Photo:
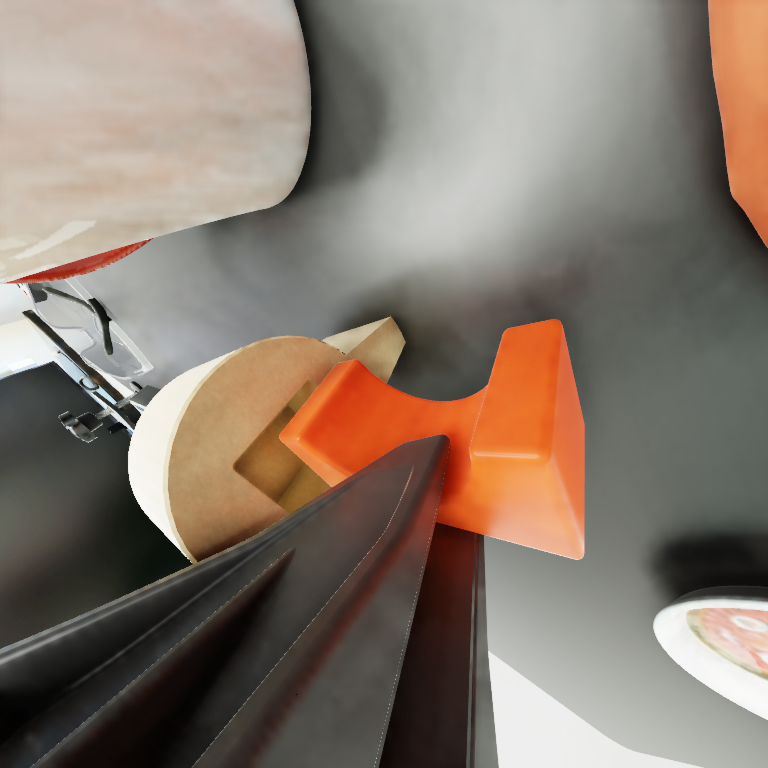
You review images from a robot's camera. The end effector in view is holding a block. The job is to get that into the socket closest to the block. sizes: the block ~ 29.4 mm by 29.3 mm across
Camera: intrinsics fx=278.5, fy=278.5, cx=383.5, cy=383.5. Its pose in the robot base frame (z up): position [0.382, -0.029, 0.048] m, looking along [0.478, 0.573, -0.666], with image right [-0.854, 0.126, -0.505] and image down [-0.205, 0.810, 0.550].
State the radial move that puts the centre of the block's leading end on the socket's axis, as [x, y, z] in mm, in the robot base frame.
[0.1, -0.1, 10.8]

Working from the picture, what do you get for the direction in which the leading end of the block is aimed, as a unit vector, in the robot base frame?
[0.94, 0.34, 0.00]

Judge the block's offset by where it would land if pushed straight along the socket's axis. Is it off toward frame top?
Yes

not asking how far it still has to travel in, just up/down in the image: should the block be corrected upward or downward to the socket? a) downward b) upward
a

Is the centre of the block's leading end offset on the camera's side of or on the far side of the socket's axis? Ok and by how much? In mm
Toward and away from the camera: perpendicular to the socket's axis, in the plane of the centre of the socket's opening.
Far side, 8 mm

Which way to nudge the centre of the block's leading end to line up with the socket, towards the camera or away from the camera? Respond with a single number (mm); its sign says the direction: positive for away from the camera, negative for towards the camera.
-8

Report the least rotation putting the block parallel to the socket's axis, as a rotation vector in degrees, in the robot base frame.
[0, 0, 1]

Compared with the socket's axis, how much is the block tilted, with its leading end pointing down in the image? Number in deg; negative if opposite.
-1

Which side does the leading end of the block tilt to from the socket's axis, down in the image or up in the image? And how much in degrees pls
Up, 1°

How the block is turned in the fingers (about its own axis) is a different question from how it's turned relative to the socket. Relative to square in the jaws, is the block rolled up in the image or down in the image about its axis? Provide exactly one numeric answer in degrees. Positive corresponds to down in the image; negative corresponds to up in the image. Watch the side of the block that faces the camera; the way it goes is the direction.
11
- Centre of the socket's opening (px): (311, 452)
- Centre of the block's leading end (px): (339, 428)
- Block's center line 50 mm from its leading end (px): (510, 433)
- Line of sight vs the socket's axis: 35°
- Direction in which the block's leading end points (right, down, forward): [-0.76, 0.08, 0.65]
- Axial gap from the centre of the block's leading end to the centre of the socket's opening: 2 mm
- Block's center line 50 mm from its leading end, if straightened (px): (509, 430)
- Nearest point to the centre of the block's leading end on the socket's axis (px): (315, 453)
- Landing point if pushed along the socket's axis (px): (335, 428)
